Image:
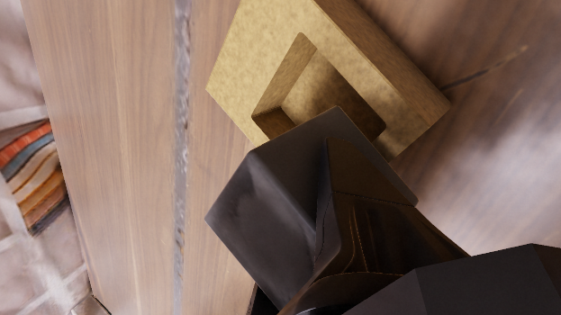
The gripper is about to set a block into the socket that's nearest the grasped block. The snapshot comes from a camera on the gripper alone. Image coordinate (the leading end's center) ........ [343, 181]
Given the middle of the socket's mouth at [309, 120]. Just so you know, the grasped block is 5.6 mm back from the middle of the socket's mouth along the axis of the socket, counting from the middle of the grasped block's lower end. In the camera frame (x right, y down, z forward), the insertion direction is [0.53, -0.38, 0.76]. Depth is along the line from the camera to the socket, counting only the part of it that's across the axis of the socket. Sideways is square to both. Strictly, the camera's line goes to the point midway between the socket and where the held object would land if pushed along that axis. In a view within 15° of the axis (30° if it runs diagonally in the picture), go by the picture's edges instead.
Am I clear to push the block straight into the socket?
Not yet. Swing the block's back end 2° up in the image and 4° closer to the camera, pivoting on its leading end. Turn it 3° counterclockwise, as seen from its back end. Move the block 33.3 mm up in the image and 3.0 mm farther from the camera. Then slide it straight in.
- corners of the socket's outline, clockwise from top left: [300, 29], [388, 126], [317, 194], [249, 117]
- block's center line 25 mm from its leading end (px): [313, 207]
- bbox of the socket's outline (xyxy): [249, 29, 388, 194]
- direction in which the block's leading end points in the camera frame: [0.55, -0.44, 0.71]
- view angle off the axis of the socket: 38°
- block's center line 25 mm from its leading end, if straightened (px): [314, 204]
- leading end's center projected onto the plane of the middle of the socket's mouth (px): [349, 176]
